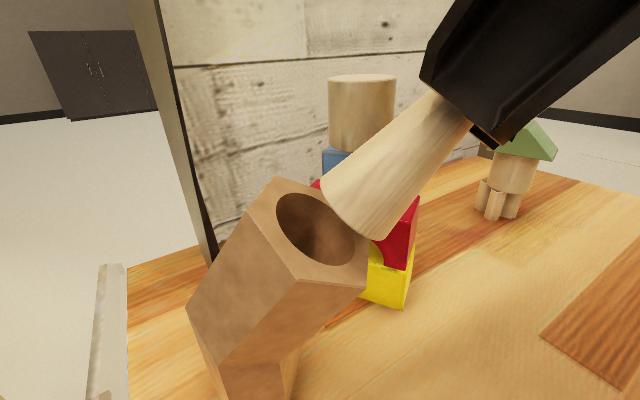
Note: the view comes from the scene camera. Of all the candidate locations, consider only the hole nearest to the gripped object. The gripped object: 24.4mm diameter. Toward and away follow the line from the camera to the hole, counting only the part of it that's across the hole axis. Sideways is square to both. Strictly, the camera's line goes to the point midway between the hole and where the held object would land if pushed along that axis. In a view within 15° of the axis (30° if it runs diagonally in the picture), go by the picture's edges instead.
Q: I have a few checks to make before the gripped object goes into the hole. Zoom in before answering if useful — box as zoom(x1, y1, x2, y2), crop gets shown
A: zoom(220, 60, 510, 350)
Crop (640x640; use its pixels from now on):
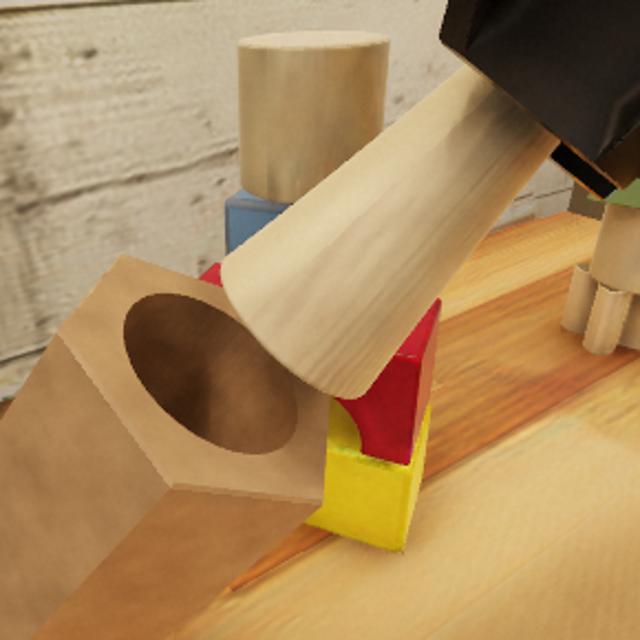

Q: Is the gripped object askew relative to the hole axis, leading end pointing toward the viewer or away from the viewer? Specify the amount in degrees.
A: 6° toward

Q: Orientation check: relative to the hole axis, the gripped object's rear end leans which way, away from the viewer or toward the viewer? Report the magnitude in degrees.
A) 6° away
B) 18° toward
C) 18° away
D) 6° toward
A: A

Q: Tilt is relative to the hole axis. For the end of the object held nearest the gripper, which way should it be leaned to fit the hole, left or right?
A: left

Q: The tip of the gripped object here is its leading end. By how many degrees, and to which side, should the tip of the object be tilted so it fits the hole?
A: 3° to the right

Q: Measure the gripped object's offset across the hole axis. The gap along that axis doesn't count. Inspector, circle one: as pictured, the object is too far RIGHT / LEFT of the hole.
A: Right

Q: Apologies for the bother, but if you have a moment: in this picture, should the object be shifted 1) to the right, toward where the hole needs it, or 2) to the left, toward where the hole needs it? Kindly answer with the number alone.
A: 2

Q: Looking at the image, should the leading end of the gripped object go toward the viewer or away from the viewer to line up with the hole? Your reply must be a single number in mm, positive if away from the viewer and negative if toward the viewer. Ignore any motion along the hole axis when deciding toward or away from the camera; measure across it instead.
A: -3.8

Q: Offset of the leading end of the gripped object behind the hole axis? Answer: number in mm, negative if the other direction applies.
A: 3.8
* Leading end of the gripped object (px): (293, 324)
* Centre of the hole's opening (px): (215, 366)
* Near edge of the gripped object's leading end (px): (270, 356)
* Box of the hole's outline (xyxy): [123, 293, 297, 454]
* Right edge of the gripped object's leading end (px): (364, 391)
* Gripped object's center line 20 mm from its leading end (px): (408, 208)
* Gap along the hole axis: 10.3 mm
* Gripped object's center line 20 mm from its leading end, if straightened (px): (400, 205)
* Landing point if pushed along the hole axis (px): (248, 375)
